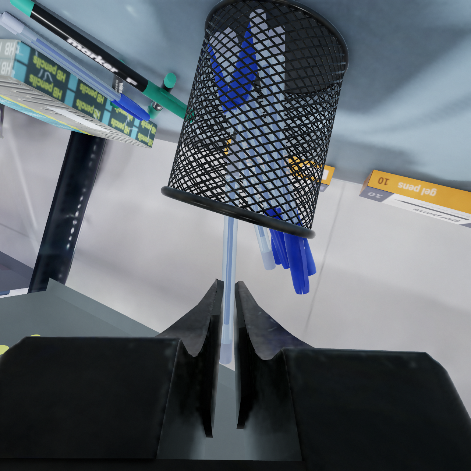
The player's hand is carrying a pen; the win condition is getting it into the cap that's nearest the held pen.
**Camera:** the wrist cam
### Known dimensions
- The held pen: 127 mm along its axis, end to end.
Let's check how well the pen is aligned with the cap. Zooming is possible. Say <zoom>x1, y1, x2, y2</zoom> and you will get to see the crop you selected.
<zoom>190, 60, 290, 160</zoom>
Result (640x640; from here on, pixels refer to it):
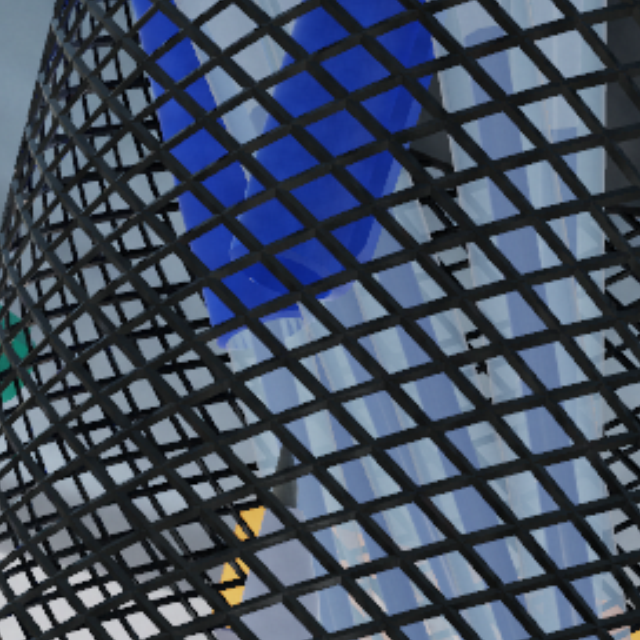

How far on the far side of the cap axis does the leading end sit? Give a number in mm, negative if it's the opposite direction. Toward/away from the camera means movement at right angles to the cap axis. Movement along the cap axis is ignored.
2.8

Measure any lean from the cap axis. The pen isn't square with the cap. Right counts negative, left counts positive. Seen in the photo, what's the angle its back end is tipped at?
-14°
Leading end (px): (287, 436)
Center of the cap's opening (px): (285, 275)
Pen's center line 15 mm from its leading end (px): (279, 625)
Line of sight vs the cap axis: 70°
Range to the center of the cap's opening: 15.2 cm

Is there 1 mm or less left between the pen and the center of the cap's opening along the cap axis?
No
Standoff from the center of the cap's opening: 10.8 mm
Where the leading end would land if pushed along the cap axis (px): (325, 303)
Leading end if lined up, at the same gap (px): (246, 411)
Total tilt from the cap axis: 14°
